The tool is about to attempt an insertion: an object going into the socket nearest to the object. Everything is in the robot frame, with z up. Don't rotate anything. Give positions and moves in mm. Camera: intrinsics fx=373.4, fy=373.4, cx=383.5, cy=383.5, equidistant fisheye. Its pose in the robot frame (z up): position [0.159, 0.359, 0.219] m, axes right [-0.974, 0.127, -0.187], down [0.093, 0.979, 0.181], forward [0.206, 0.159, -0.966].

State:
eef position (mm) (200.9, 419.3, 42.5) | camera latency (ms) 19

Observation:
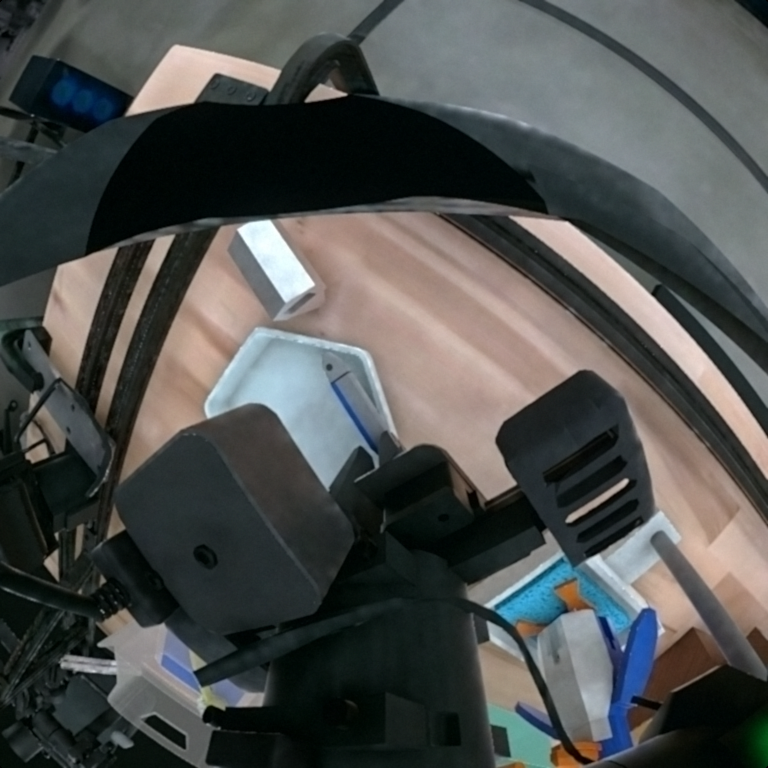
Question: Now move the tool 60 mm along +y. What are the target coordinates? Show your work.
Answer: Now at (200.9, 419.3, 42.5)
Move by (0.0, 60.0, 0.0)
x: 200.9 + 0.0 = 200.9
y: 419.3 + 60.0 = 479.3
z: 42.5 + 0.0 = 42.5
Answer: (200.9, 479.3, 42.5)
